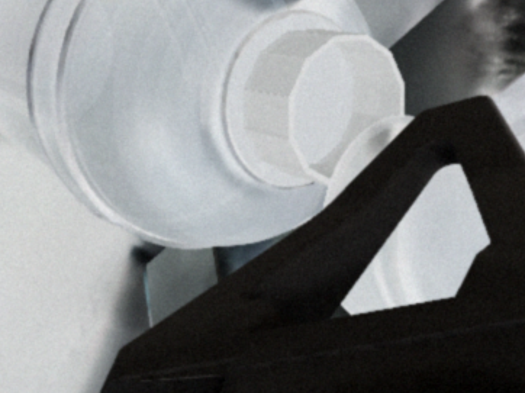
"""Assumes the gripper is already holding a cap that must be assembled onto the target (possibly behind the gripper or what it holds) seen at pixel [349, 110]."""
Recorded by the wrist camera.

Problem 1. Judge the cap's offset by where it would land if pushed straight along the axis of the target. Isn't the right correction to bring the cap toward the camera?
No
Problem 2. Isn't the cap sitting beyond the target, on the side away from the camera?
No
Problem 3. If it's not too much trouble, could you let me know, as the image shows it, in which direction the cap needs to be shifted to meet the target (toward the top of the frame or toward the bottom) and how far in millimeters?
Toward the top of the frame, 20.3 mm
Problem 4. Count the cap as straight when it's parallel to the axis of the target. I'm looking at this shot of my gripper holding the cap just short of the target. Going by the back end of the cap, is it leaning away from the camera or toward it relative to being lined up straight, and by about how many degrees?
Away from the camera, 3°
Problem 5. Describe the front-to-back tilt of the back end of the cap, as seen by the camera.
Leaning away from the camera
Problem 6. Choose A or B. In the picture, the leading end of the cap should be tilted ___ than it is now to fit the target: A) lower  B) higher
B
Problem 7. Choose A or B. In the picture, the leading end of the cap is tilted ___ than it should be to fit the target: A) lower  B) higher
A
